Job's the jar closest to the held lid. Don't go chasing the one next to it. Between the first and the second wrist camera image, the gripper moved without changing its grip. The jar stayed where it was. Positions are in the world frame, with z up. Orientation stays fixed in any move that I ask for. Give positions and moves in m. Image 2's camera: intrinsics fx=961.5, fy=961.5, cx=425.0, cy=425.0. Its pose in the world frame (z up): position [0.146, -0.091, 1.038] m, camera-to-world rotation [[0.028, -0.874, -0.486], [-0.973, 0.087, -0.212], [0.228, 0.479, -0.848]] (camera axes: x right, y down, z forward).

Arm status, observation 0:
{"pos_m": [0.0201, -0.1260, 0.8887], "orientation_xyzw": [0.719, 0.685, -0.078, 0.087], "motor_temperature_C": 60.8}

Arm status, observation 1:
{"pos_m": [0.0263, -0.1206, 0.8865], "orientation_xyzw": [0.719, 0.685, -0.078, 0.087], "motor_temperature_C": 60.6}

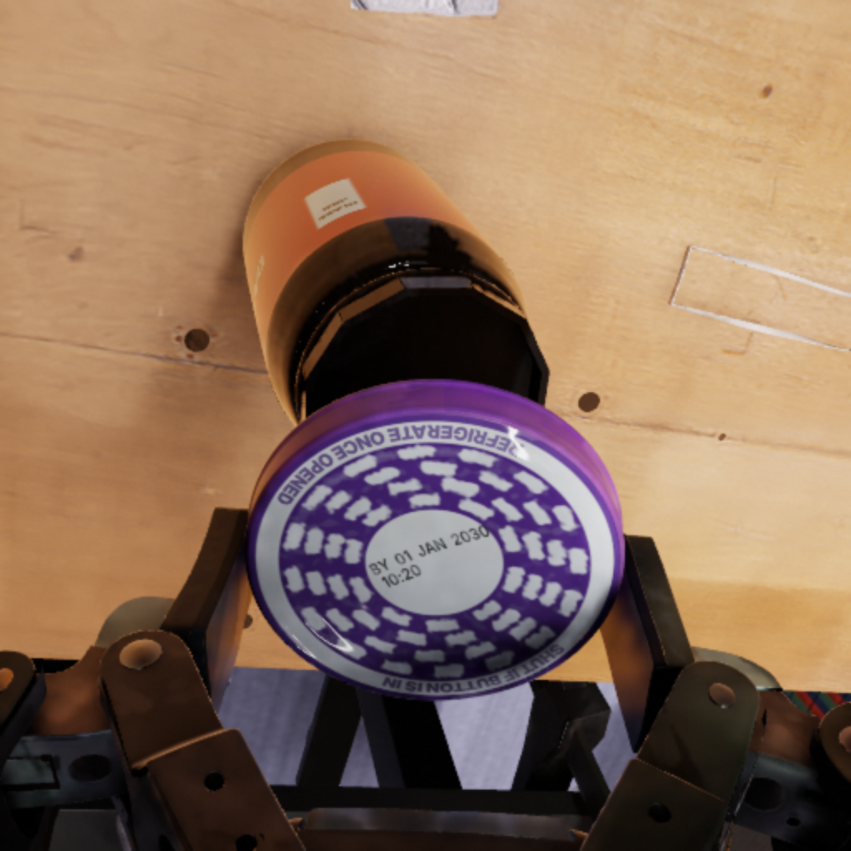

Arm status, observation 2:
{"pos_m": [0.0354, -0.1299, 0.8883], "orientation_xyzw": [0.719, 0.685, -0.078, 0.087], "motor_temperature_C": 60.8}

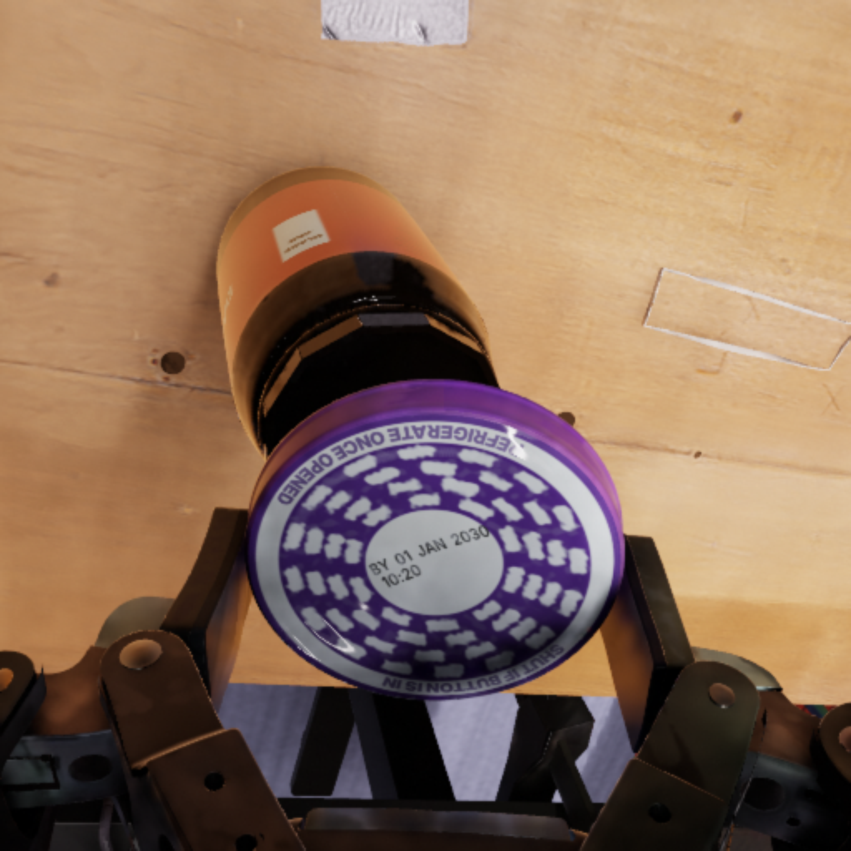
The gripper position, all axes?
[0.0354, -0.1299, 0.8883]
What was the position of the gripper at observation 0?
[0.0201, -0.1260, 0.8887]
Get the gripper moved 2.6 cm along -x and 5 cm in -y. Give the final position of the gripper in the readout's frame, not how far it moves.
[0.0094, -0.1799, 0.8883]
